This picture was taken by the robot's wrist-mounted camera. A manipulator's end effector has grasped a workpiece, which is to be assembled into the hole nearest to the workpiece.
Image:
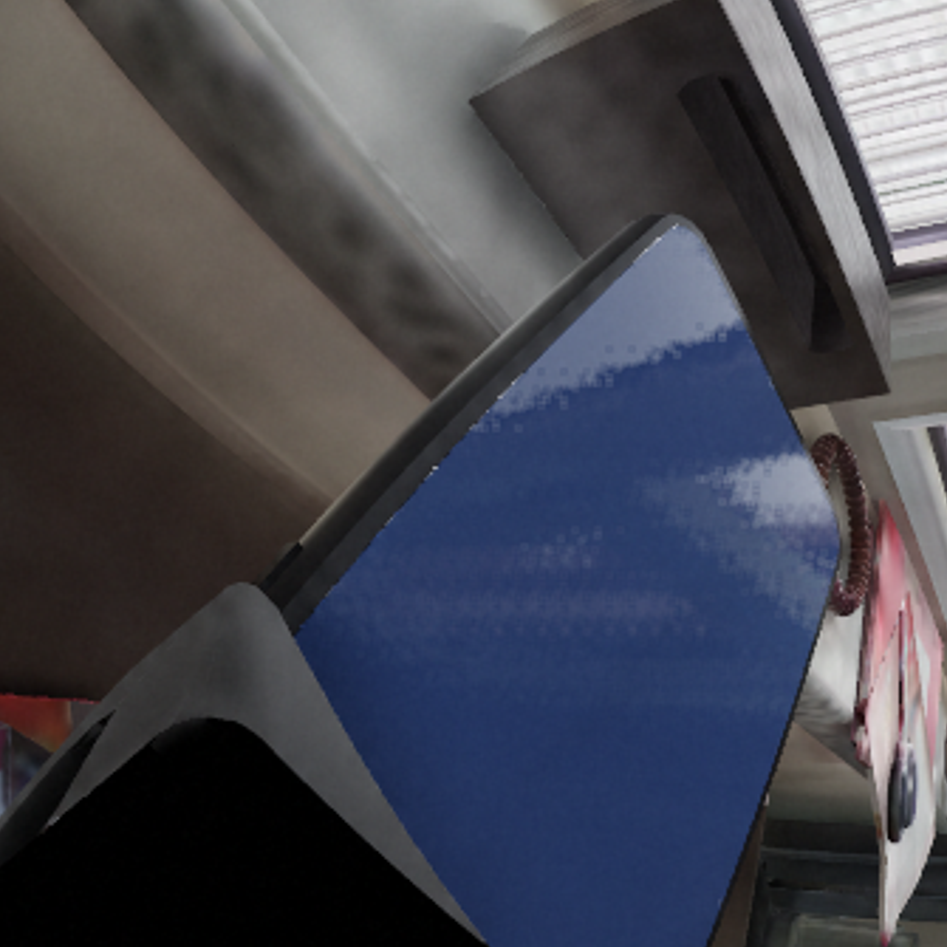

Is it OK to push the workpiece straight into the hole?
Not yet. Tilt the workpiece's rear end 11° right and 13° to the far side, pivoting on its leading end. Roll it 6° clockwise, as seen from its rear end. Shift the workpiece 1.2 mm left and 3.5 mm to the near side. Then slide it straight in.
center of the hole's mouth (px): (777, 231)
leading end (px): (760, 389)
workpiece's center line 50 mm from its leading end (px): (649, 605)
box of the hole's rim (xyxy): [683, 72, 849, 351]
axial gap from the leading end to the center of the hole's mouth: 42.5 mm
